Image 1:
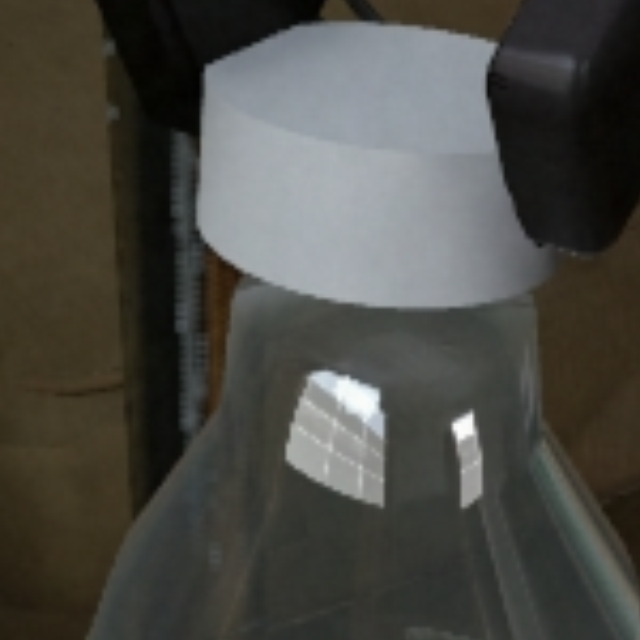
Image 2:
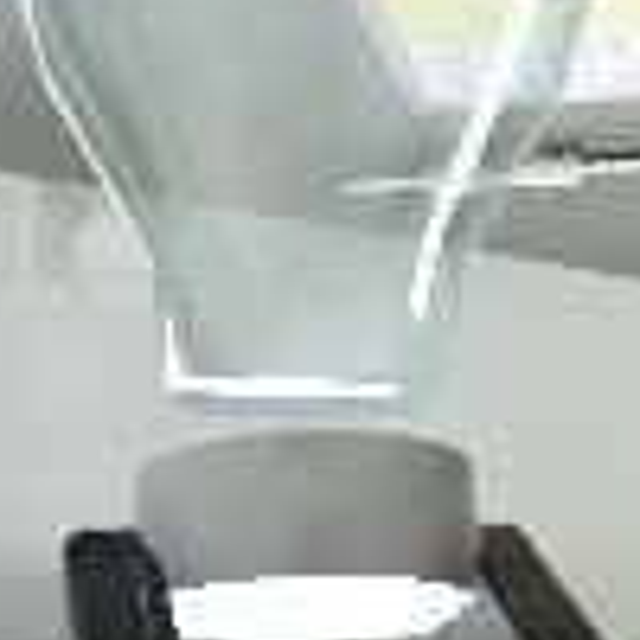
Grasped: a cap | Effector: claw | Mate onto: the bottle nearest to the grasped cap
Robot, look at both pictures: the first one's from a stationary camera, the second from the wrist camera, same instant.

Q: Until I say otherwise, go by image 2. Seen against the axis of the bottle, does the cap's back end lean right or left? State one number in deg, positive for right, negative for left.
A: +2
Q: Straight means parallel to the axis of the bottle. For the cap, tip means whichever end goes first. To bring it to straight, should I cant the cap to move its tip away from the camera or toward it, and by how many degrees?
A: Tip toward the camera, 7°
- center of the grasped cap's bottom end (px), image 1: (381, 227)
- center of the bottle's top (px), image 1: (384, 303)
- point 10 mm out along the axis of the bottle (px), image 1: (388, 194)
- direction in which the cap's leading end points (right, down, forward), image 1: [-0.08, 0.86, 0.51]
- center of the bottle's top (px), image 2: (308, 395)
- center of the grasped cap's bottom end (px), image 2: (304, 477)
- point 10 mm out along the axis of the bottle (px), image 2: (308, 509)
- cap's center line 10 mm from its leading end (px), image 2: (307, 590)
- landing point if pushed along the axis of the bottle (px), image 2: (304, 396)
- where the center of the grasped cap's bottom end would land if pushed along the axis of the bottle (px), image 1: (378, 304)
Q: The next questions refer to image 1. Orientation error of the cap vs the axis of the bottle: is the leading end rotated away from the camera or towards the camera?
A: towards
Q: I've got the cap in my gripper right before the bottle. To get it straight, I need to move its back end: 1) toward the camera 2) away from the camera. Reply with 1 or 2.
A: 1
